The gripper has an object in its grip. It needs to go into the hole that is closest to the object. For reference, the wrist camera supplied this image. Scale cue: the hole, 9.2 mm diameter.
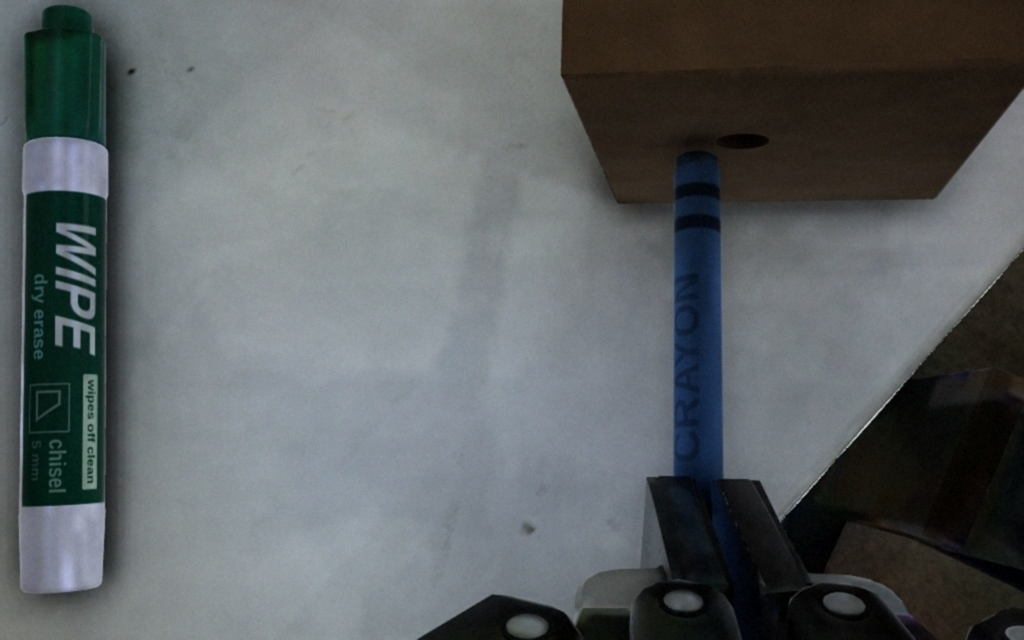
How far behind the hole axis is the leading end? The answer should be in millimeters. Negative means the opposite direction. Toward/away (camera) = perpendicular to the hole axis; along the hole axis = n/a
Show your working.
Leading end at [696, 158], hole at [742, 141]
Gap along the axis ≈ 2.8 mm
Pushed straight in, it lands at [696, 142]
Its miss has a component of 0.0 px away from the viewer
Scale that way ≈ 1.64 px/mm
Offset = 0.0 / 1.64 = 0.0 mm
Answer: 0.0
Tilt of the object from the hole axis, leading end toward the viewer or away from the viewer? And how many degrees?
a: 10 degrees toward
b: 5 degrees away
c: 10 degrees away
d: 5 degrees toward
c
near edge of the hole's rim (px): [742, 133]
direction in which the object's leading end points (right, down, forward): [0.04, -0.96, 0.29]
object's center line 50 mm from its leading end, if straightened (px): [693, 448]
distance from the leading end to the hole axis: 7.7 mm
